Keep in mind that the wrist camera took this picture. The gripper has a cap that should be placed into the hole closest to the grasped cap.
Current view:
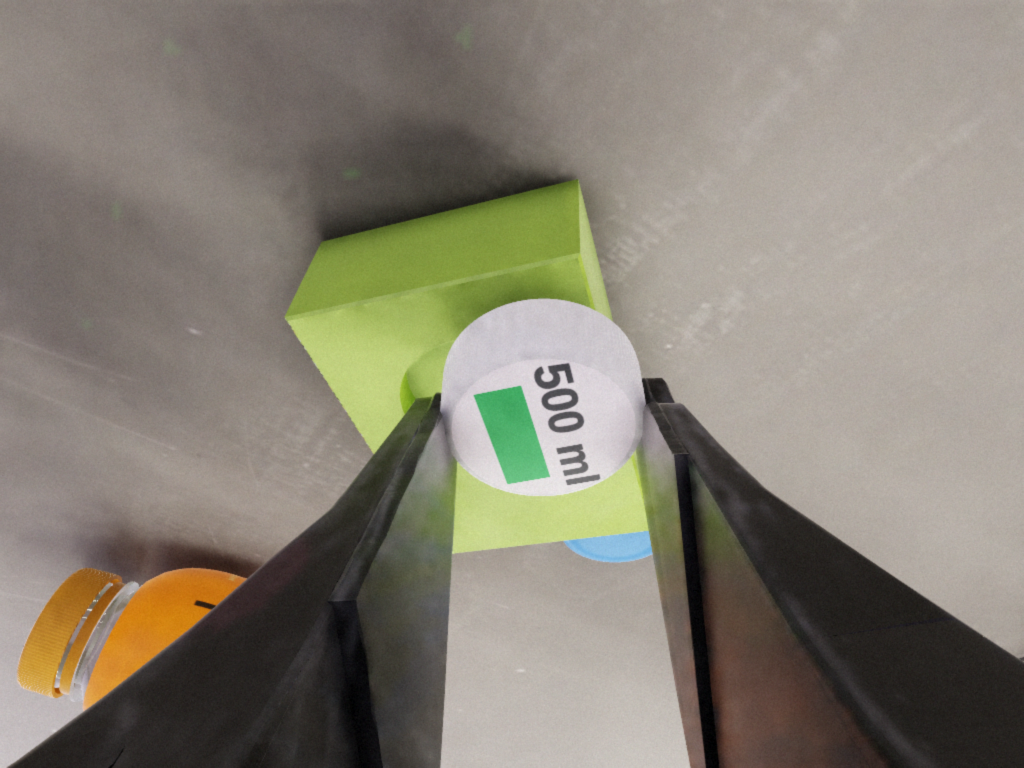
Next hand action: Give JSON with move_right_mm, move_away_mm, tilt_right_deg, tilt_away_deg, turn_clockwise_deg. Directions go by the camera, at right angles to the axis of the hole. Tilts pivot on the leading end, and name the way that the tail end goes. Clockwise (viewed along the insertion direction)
{"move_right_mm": -9.6, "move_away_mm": 20.8, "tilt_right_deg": -3, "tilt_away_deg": 5, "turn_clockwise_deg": 0}

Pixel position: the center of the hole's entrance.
(486,404)

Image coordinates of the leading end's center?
(541,381)

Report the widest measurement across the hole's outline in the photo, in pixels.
175 px

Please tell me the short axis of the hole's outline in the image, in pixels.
122 px

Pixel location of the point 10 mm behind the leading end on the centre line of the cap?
(542,422)

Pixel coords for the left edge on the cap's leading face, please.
(443,376)

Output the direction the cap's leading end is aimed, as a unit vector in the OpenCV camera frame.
[0.01, -0.63, 0.78]

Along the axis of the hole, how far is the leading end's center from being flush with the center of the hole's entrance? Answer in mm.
14.0 mm

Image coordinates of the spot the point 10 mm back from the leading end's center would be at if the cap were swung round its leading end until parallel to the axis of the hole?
(539,425)

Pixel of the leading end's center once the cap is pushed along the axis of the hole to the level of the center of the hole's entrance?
(543,329)
